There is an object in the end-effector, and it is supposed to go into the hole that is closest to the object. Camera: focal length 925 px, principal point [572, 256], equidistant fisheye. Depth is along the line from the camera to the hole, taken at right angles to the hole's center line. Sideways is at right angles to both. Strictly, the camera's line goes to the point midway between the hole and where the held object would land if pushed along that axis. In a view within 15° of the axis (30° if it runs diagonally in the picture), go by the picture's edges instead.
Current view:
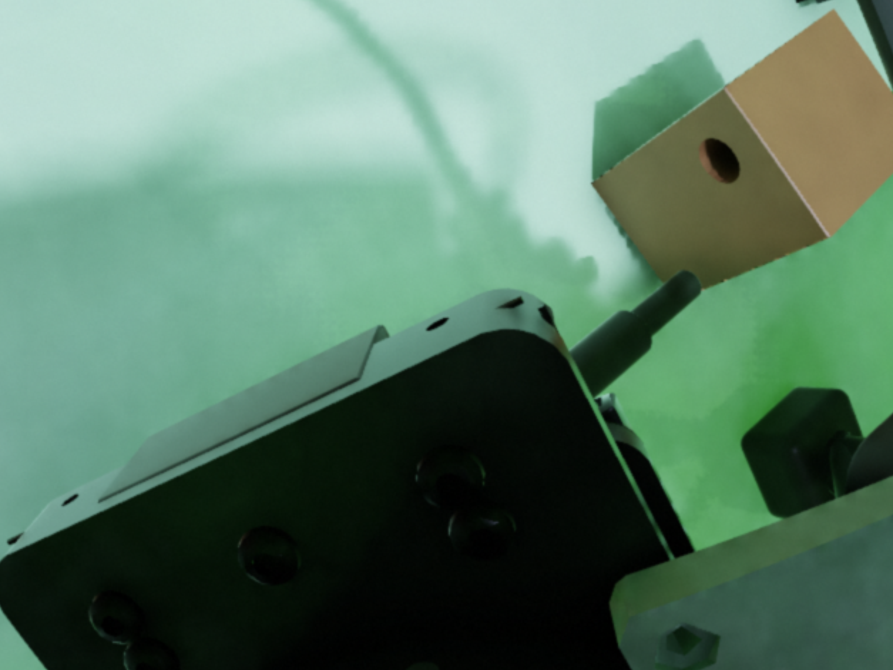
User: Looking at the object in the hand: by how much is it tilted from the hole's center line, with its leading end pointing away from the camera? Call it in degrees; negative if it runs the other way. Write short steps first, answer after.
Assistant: If it were straight, the object would be seen about 56° from end-on
It's seen about 49° from end-on
Its tail end leans 56 - 49 = 7° closer to the camera, so its leading end points farther from the camera
So: 7
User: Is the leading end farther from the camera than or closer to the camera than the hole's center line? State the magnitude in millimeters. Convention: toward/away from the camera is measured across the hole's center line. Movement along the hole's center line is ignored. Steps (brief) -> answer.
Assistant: Leading end at [690, 282], hole at [719, 161]
Gap along the axis ≈ 23.2 mm
Pushed straight in, it lands at [745, 232]
Its miss has a component of 26.4 px farther from the camera
Scale that way ≈ 2.49 px/mm
Offset = 26.4 / 2.49 = 10.6 mm
So: 10.6 mm farther
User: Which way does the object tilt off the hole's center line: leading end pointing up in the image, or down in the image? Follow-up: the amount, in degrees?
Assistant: 1° down
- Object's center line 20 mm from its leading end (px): [640, 324]
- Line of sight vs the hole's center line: 50°
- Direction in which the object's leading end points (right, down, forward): [0.66, -0.48, 0.58]
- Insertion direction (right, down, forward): [0.69, -0.54, 0.49]
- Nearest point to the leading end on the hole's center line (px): [660, 207]
